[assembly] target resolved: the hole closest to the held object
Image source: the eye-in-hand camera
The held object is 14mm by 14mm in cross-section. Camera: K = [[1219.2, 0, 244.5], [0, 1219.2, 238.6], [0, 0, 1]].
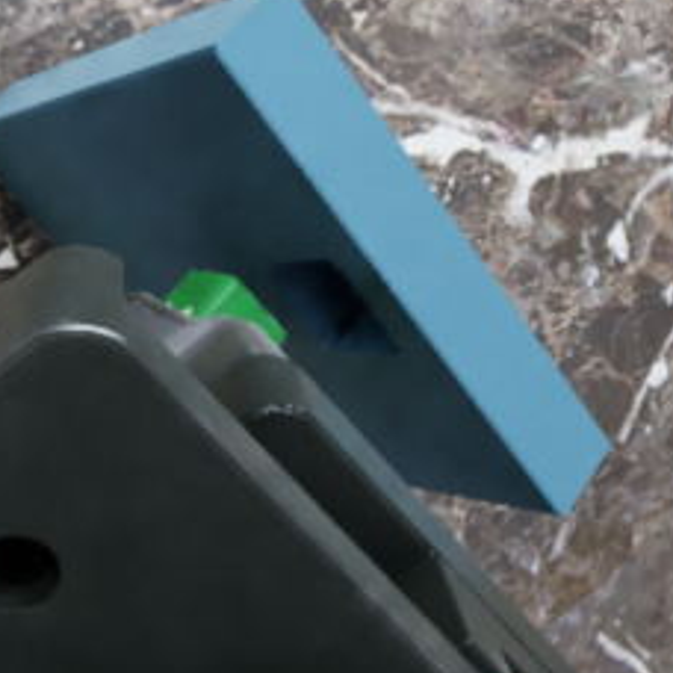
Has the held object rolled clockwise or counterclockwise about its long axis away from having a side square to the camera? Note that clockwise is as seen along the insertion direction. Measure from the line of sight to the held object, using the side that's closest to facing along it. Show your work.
Across its leading end, its midline runs from (213, 268) to (268, 330)
Square to the camera, that would run from (206, 269) to (275, 330)
So it's rolled about 25° clockwise
Answer: Clockwise
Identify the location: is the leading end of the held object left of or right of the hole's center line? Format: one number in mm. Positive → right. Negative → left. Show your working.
Leading end at (241, 299), hole at (329, 308)
Gap along the axis ≈ 7.3 mm
Pushed straight in, it lands at (269, 267)
Its miss has a component of 72.2 px left
Scale that way ≈ 6.48 px/mm
Offset = 72.2 / 6.48 = 11.1 mm
Answer: -11.1
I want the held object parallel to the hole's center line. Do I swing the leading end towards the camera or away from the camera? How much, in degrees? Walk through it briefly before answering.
If it were straight, the held object would be seen about 67° from end-on
It's seen about 75° from end-on
Its back end leans 75 - 67 = 8° away from the camera, so its leading end points towards the camera
Answer: Away, 8°
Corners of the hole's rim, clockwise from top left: (258, 263), (333, 259), (405, 354), (326, 350)
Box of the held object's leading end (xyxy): [192, 264, 291, 336]
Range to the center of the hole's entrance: 18.8 cm
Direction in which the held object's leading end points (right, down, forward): [0.63, -0.71, 0.30]
